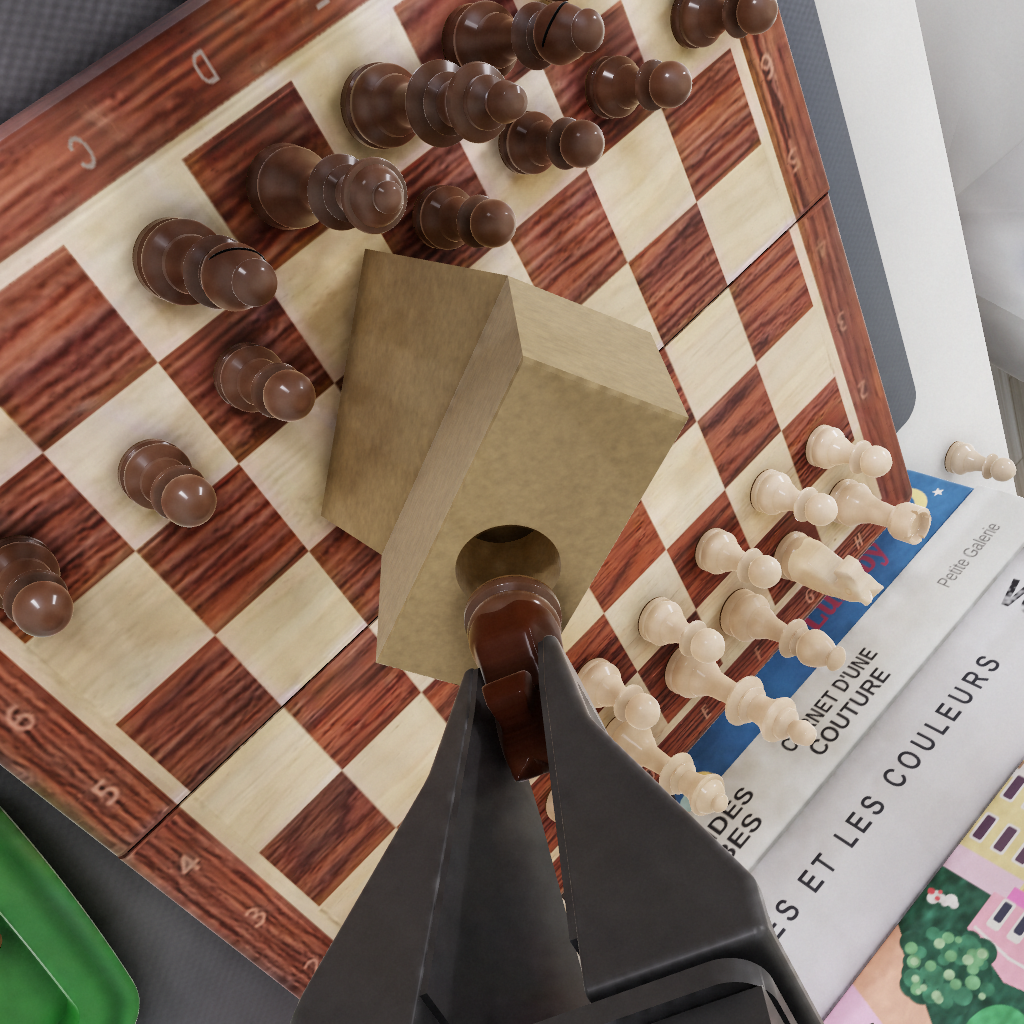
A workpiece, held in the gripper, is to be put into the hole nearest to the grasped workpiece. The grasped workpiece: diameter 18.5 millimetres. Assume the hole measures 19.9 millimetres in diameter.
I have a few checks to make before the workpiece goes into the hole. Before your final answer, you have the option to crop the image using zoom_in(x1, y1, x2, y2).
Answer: zoom_in(350, 500, 680, 830)
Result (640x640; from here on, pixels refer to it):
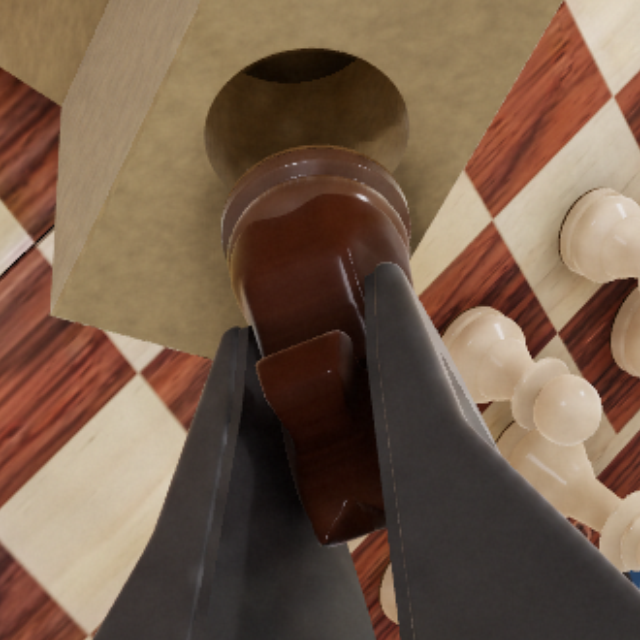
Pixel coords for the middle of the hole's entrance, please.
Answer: (307, 133)
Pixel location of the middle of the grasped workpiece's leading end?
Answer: (314, 219)
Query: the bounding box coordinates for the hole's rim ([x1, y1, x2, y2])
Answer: [204, 48, 408, 213]
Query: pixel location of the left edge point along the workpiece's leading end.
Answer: (221, 230)
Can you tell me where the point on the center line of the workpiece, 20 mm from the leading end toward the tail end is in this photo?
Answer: (330, 359)
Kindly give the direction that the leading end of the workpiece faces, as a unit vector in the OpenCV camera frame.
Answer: [-0.07, -0.55, 0.83]
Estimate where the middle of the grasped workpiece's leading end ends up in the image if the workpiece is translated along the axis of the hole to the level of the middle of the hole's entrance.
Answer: (312, 203)
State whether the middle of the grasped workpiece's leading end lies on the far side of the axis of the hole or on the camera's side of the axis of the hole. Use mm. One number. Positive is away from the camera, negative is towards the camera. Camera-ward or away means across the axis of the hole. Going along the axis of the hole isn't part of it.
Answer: 8.7
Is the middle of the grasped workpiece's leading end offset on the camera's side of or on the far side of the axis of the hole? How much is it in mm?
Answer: far side, 8.7 mm
